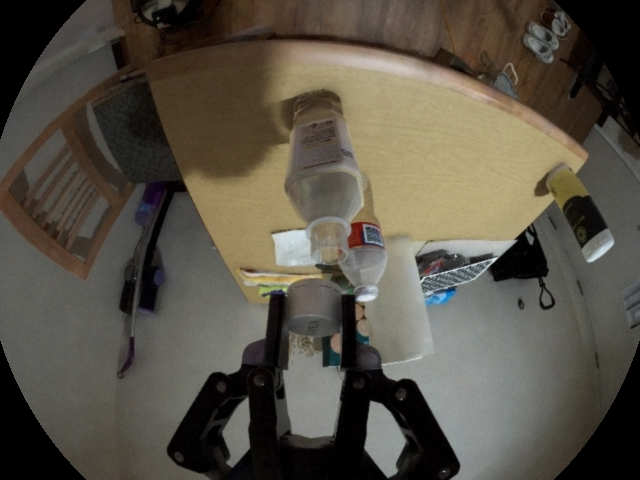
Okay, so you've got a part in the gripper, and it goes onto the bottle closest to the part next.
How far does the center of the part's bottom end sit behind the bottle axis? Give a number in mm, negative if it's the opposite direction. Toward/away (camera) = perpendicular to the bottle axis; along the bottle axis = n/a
-12

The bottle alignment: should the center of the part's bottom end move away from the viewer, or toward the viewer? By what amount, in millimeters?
away, 12 mm

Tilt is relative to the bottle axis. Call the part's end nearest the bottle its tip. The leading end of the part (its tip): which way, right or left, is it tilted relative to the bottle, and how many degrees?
Right, 4°

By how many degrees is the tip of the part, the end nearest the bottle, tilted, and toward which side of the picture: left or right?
4° to the right

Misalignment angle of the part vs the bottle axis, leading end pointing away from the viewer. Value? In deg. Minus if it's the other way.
+10

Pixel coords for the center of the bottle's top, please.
(330, 256)

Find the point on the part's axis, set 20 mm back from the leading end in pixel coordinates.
(313, 326)

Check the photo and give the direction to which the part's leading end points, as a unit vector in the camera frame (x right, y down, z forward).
[0.04, -0.73, 0.68]

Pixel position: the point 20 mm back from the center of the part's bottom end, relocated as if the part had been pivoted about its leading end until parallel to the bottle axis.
(315, 328)

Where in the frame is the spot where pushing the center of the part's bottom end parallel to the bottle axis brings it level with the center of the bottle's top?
(313, 247)
